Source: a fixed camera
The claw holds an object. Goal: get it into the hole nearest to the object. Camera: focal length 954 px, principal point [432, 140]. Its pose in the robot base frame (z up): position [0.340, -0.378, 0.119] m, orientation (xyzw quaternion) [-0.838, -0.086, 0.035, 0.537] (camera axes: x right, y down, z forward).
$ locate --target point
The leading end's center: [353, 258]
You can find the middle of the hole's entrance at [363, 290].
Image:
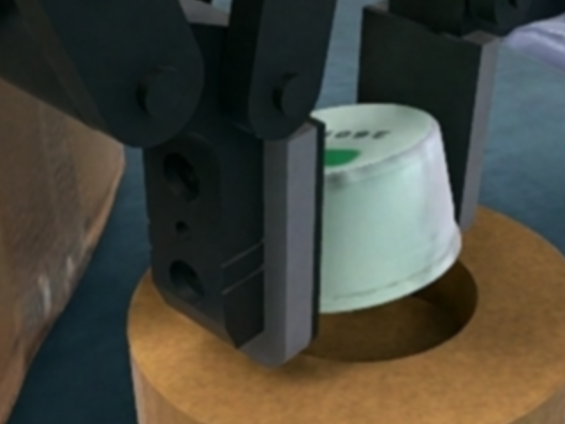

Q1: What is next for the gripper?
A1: Swing the object's back end 9.4° to the right and 6.0° toward the viewer, pivoting on its leading end. Move the object 1.6 mm to the right and 1.6 mm away from the viewer. Then push it straight in.

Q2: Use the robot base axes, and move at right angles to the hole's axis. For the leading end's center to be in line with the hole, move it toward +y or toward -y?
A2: +y

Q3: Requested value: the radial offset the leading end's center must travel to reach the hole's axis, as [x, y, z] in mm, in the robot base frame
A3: [1.1, 1.9, 0.0]

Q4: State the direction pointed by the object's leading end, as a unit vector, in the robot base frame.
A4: [0.18, -0.06, -0.98]

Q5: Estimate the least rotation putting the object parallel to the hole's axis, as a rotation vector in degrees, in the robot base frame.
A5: [3, 11, 0]
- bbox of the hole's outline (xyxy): [247, 232, 478, 362]
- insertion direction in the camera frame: [-0.03, 0.91, 0.42]
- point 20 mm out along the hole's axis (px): [364, 179]
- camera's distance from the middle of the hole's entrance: 15.5 cm
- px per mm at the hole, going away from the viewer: 3.5
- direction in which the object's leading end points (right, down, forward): [0.14, 0.93, 0.33]
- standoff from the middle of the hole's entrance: 7.0 mm
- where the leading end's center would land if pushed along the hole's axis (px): [353, 295]
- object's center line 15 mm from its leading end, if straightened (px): [353, 172]
